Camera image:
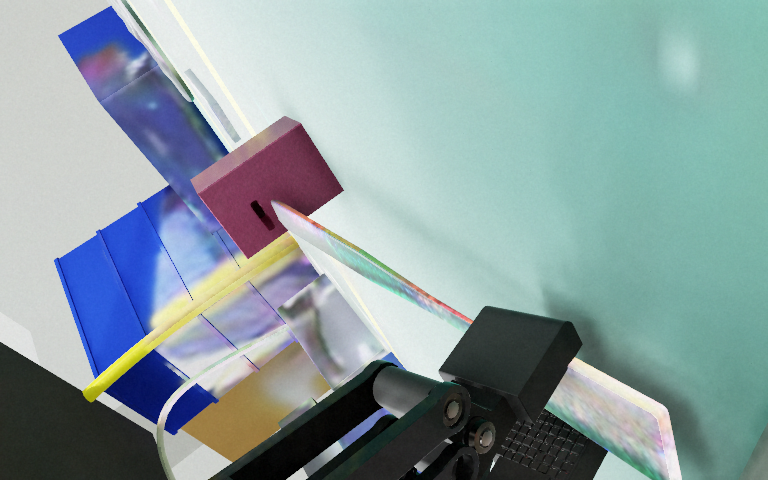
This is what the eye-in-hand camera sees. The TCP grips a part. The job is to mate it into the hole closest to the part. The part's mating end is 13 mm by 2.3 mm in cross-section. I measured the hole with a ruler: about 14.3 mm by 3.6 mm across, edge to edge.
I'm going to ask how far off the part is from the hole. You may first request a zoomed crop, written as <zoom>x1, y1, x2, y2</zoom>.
<zoom>240, 160, 340, 260</zoom>
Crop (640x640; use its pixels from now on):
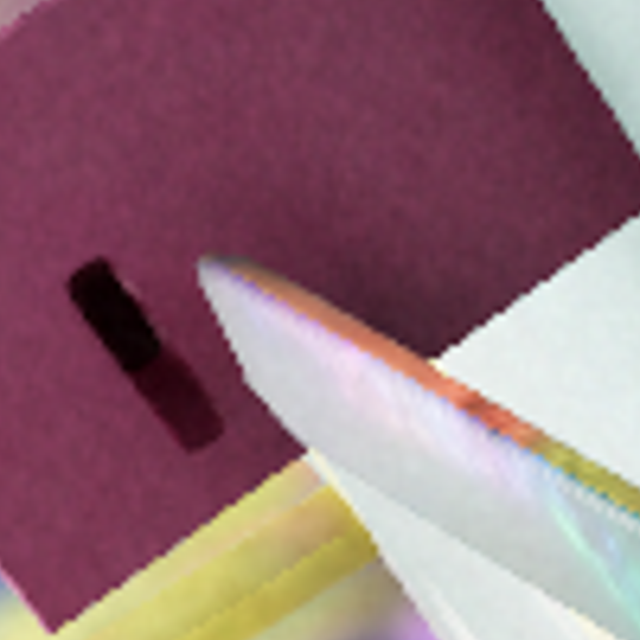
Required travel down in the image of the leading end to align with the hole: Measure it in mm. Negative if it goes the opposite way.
2.3
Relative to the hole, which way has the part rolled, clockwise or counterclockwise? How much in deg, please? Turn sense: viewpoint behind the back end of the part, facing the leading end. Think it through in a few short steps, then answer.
Across its leading end, its midline runs from (223, 331) to (249, 316)
Matched to the hole, that would run from (224, 333) to (248, 314)
So it's rolled about 9° clockwise
So: 9° clockwise
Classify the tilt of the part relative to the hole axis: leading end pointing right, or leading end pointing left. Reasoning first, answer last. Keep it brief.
Leading end at (236, 323)
50 mm back along its center line: (562, 520)
If it were straight, that would be at (444, 549)
The difference has a component of 121.1 px right
At about 18.81 px/mm, that's 121.1 / 18.81 = 6.4 mm
Its back end leans asin(6.4 / 50) = 7° that way, so its leading end points left
So: Left
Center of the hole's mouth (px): (147, 355)
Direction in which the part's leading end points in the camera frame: [-0.48, -0.24, 0.84]
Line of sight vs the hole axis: 18°
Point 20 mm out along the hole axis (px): (214, 438)
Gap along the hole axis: 2.8 mm
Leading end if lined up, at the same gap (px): (156, 366)
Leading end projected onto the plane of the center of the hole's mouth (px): (226, 313)
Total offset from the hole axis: 5.6 mm
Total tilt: 7°
